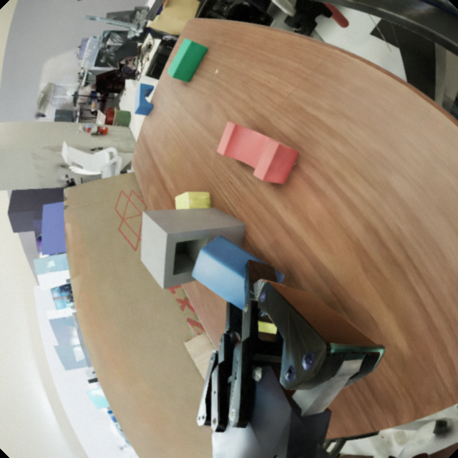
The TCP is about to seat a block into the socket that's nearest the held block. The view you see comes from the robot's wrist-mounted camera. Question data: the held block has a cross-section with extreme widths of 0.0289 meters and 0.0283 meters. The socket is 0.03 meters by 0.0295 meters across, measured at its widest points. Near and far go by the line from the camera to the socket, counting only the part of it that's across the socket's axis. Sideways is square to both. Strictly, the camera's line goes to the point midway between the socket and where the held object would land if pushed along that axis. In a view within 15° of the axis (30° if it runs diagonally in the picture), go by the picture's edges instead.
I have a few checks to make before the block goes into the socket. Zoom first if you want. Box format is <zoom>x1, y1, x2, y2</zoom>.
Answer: <zoom>130, 190, 250, 310</zoom>
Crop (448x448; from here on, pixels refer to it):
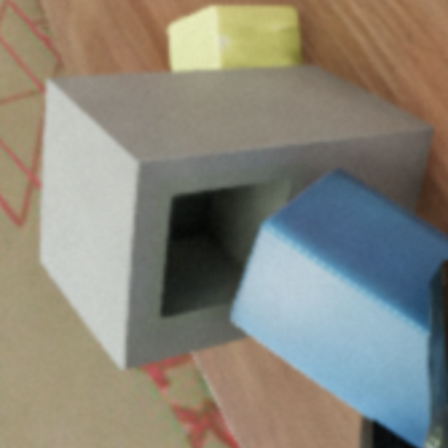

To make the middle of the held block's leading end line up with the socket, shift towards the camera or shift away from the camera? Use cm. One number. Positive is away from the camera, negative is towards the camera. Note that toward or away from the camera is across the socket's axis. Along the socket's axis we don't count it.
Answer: -0.01

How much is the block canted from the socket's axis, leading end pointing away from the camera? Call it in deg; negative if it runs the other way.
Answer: -27

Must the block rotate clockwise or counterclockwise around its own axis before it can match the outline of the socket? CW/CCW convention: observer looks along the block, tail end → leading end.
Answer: Clockwise

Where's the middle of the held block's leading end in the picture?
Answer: [282, 240]

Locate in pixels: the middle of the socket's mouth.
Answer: [226, 248]

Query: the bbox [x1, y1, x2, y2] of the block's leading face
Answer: [226, 162, 337, 320]

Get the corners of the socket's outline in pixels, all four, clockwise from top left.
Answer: [171, 195], [291, 178], [272, 292], [160, 318]

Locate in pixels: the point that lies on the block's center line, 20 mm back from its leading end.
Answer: [361, 294]

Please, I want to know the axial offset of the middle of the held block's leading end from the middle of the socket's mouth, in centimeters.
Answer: 1.13

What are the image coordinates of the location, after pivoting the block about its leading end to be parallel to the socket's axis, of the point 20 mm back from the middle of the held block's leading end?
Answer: [342, 288]

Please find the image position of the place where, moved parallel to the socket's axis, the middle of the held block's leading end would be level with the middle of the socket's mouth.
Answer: [252, 217]
